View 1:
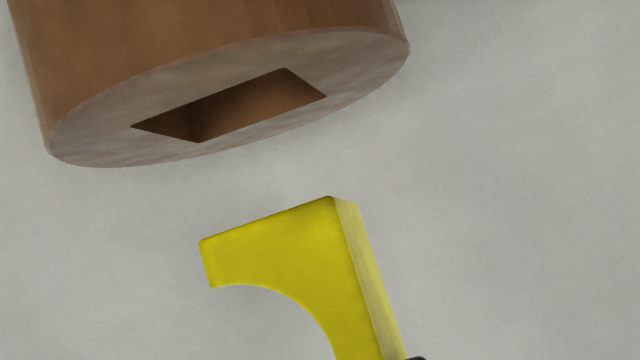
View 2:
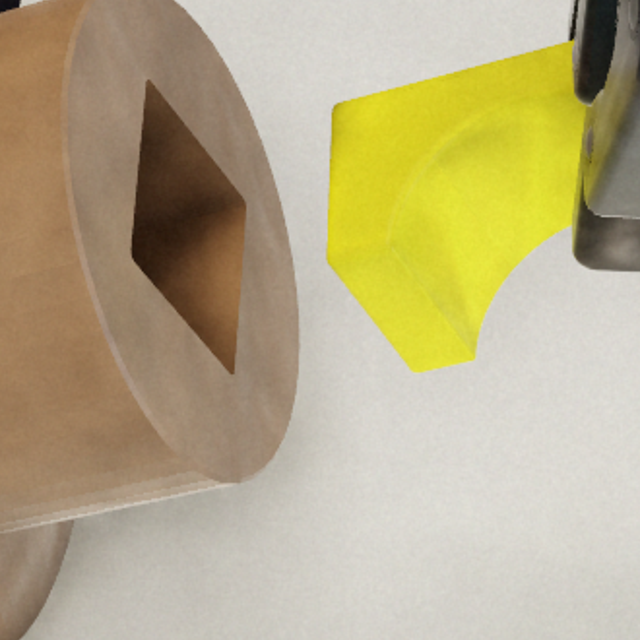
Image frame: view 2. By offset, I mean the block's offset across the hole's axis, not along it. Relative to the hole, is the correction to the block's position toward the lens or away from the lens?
Toward the lens
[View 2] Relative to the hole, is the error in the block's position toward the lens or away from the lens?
Away from the lens
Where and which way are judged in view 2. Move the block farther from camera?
No
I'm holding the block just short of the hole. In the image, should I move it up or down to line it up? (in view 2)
up
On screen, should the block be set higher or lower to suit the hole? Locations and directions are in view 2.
higher
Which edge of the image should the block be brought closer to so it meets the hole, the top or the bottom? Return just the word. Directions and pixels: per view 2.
top
